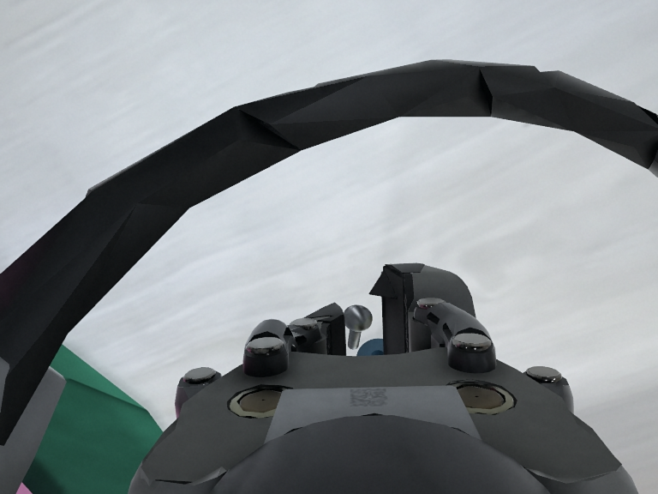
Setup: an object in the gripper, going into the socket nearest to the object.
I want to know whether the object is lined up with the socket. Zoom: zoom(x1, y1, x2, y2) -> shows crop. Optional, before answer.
zoom(300, 310, 420, 430)
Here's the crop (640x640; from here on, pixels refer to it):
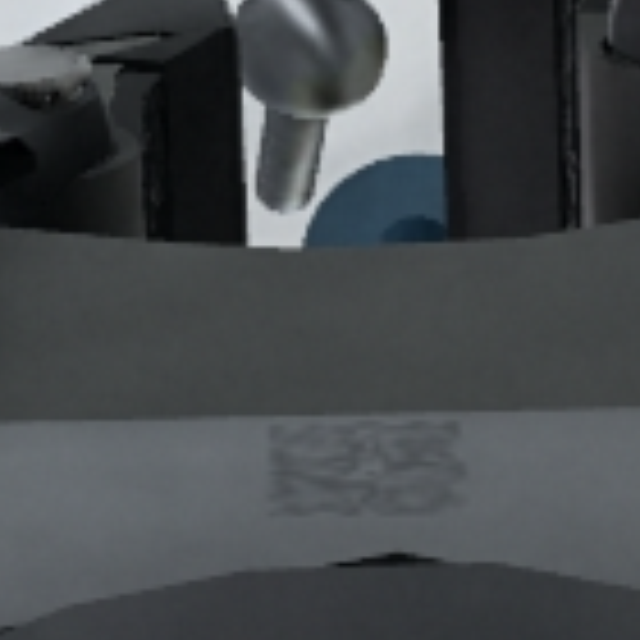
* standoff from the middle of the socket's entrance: 14.8 mm
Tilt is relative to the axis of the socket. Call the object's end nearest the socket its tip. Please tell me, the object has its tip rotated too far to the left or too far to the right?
Too far to the left.
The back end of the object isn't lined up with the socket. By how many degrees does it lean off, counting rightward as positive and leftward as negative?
+12°
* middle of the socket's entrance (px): [415, 250]
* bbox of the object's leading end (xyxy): [253, 164, 313, 217]
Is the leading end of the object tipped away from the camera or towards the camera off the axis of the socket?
away
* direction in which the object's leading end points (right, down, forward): [-0.05, 0.68, 0.74]
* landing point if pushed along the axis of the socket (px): [307, 288]
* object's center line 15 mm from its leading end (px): [300, 86]
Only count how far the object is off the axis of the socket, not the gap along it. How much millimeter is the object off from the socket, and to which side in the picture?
9.5 mm to the left
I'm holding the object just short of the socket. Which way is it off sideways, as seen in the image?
Left.
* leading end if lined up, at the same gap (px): [397, 150]
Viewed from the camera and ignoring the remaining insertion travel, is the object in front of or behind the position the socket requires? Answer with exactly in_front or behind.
in_front
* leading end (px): [283, 190]
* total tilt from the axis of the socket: 13°
